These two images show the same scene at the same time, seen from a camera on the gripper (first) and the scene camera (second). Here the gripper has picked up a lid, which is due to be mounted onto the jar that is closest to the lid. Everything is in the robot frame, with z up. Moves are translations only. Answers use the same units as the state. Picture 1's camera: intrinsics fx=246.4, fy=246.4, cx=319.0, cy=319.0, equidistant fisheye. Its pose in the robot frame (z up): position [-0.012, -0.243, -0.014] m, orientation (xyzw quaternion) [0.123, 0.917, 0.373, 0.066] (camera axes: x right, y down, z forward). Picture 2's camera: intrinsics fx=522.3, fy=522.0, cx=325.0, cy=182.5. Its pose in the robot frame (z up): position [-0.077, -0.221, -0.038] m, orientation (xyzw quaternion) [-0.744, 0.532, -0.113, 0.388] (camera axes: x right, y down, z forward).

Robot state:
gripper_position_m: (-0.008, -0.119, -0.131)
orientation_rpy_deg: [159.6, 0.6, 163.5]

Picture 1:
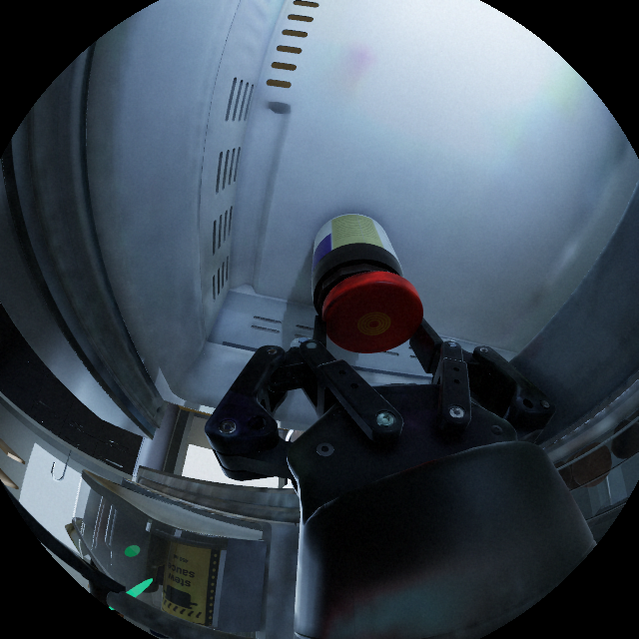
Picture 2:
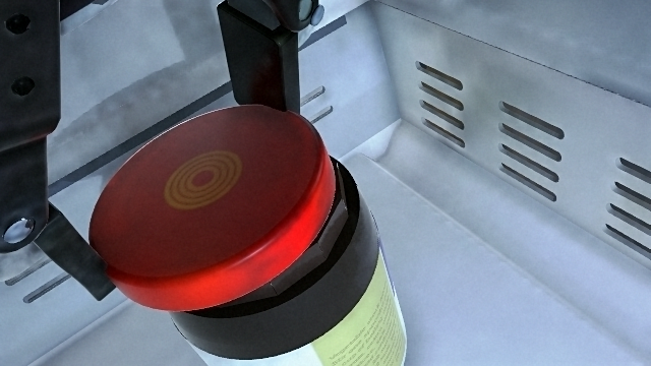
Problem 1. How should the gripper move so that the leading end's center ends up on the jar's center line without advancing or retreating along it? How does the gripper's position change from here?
(0.006, -0.001, 0.000)
